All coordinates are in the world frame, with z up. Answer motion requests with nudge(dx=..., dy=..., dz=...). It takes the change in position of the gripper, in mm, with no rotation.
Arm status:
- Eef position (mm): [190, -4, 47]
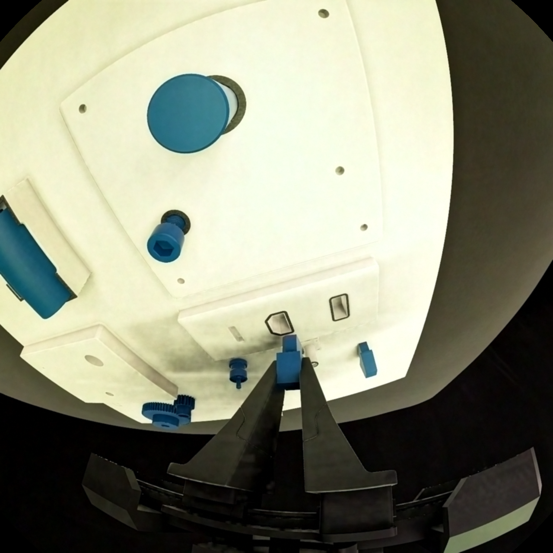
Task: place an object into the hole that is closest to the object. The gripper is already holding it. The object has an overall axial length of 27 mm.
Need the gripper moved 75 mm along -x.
nudge(dx=-75, dy=0, dz=0)
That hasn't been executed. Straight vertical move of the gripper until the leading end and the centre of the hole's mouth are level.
nudge(dx=0, dy=0, dz=-12)
